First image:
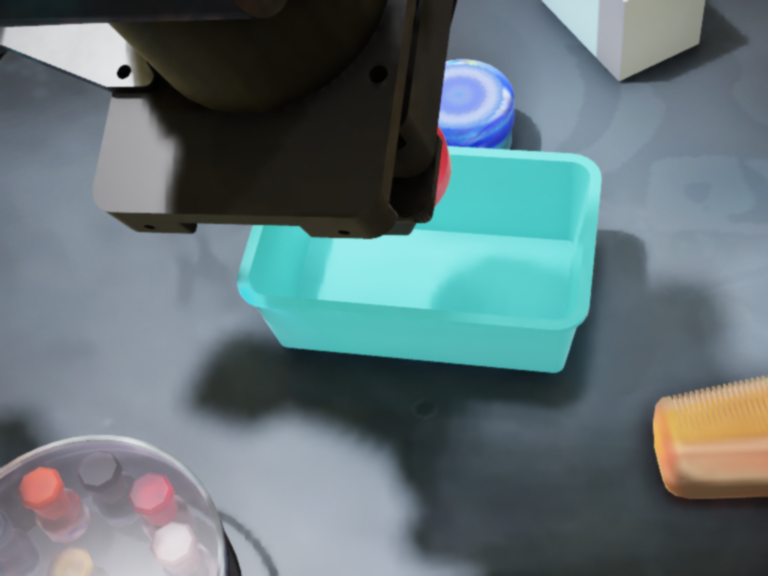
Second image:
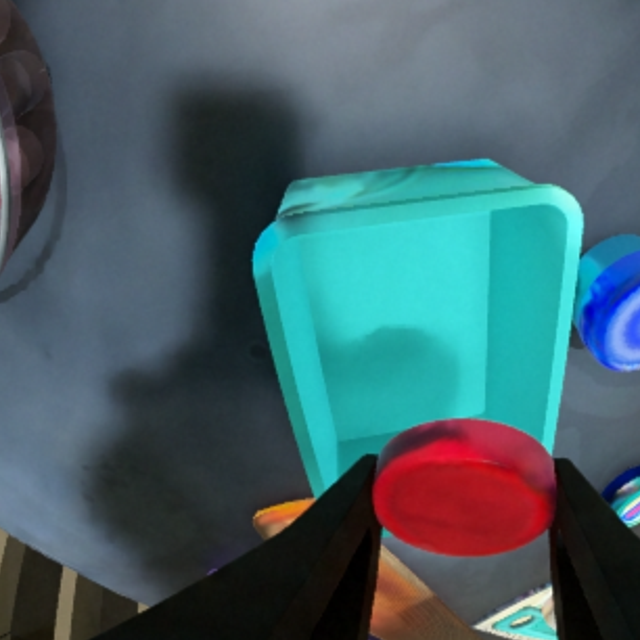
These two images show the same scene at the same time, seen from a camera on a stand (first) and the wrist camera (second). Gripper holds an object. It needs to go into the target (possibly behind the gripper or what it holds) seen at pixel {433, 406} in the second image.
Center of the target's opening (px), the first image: [421, 227]
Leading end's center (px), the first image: [391, 170]
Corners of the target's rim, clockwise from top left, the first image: [287, 145], [592, 163], [575, 322], [243, 293]
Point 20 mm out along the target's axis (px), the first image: [415, 185]
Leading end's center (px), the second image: [465, 475]
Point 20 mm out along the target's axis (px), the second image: [458, 469]
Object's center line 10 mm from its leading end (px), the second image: [464, 516]
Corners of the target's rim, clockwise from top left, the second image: [265, 238], [570, 198], [534, 494], [341, 539]
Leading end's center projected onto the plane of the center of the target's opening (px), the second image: [431, 388]
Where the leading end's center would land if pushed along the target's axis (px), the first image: [401, 226]
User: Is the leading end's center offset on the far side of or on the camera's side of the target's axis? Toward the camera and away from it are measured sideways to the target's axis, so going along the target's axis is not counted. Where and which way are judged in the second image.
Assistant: Camera's side
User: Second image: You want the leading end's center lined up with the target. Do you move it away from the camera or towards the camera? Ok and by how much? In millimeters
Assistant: Away, 6.3 mm
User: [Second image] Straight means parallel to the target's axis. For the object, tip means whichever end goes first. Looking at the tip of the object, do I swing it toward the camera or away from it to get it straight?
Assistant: Toward
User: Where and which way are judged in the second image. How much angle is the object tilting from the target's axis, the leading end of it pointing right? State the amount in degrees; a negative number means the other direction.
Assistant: 18
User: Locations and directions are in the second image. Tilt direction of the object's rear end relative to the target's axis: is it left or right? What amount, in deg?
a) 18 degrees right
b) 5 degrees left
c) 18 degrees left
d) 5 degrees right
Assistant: c
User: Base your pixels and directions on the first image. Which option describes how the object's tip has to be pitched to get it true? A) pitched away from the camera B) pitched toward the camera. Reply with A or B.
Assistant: B
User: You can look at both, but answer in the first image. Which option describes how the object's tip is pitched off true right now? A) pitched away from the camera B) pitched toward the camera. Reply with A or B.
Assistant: A
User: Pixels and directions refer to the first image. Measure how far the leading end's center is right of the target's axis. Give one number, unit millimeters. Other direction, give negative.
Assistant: -6.2
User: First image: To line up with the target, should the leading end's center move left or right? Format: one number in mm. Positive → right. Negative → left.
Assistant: 6.2
